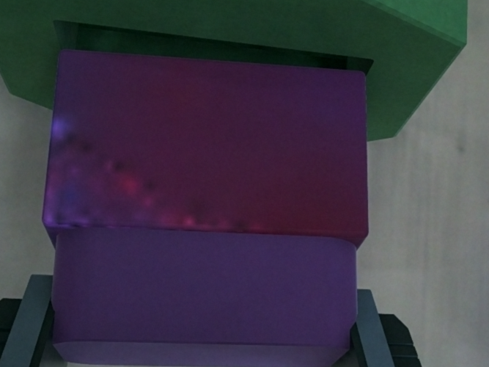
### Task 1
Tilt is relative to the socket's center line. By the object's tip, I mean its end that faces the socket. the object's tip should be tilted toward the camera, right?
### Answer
yes
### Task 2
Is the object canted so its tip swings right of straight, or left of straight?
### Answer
Left
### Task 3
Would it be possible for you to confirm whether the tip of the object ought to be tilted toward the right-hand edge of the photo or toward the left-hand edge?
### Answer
It ought to be tilted toward the right-hand edge.
